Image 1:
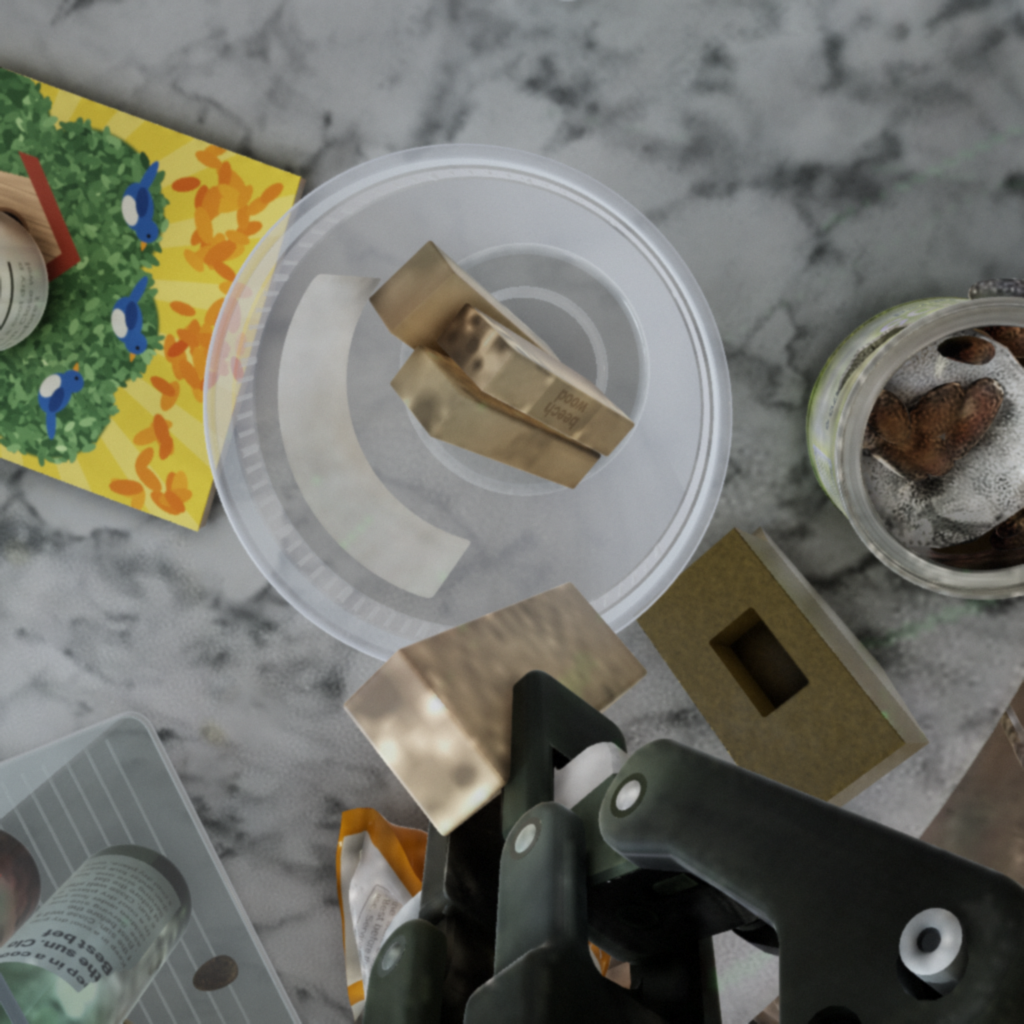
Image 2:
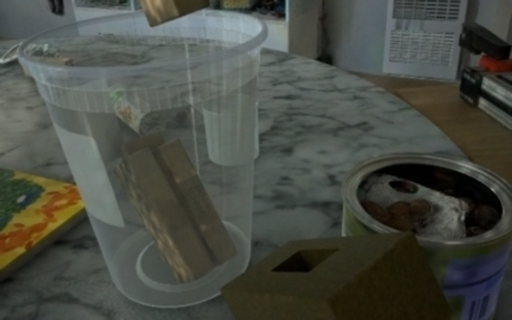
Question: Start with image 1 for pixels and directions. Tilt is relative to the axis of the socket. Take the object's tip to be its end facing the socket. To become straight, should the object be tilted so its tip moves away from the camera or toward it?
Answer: It should be tilted so its tip moves toward the camera.
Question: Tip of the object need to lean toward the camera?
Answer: Yes
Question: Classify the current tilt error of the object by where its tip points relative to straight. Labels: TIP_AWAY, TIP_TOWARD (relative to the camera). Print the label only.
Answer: TIP_AWAY
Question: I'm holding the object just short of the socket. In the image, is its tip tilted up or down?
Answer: Up
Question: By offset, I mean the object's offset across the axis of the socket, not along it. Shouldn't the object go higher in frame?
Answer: Yes
